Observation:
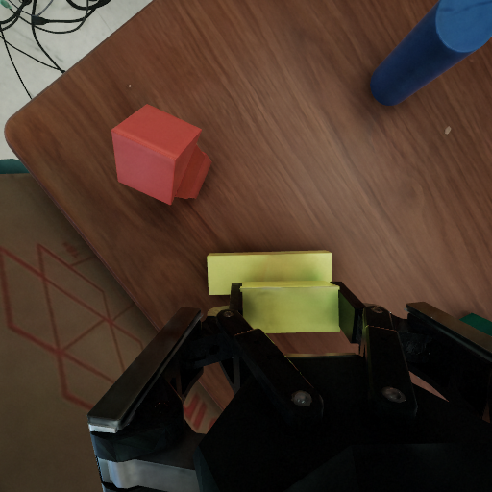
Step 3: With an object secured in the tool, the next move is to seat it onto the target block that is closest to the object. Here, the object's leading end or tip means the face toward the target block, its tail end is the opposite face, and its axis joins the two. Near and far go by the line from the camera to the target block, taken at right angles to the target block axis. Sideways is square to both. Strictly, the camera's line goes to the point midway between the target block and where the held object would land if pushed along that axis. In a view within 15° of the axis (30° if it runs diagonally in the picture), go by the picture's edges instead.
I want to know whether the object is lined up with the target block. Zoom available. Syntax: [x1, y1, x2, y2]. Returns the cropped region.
[140, 170, 400, 430]
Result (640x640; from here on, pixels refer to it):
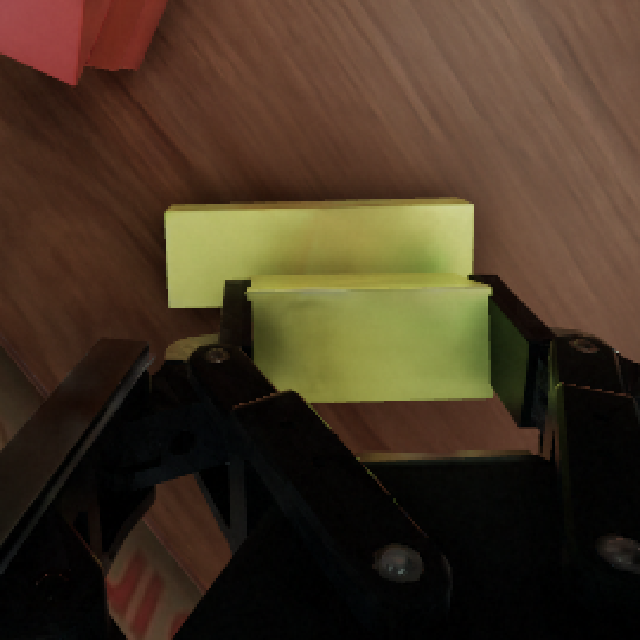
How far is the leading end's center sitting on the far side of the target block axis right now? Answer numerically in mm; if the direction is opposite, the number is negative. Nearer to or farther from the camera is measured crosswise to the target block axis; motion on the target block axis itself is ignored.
+20.1
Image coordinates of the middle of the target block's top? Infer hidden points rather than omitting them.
(320, 257)
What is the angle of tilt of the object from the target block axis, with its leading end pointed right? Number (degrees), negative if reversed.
-3
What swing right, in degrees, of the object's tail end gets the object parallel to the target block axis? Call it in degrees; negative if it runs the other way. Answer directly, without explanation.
-3
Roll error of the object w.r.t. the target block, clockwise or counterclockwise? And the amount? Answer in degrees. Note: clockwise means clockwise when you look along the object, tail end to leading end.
clockwise, 1 degree
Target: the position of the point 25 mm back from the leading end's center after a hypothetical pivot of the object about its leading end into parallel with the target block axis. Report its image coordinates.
(366, 356)
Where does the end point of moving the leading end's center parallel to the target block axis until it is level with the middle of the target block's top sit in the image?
(349, 316)
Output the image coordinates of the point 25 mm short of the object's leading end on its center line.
(367, 343)
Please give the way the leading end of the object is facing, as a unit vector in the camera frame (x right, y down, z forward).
[-0.02, -0.01, 1.00]
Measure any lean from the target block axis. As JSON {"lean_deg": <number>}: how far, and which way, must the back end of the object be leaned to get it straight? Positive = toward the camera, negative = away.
{"lean_deg": -7}
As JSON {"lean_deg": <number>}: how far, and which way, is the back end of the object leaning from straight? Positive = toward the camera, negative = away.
{"lean_deg": 7}
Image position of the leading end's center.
(351, 320)
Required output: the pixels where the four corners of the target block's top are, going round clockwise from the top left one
(163, 210), (475, 203), (472, 301), (168, 309)
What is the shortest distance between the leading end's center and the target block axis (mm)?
20.1 mm
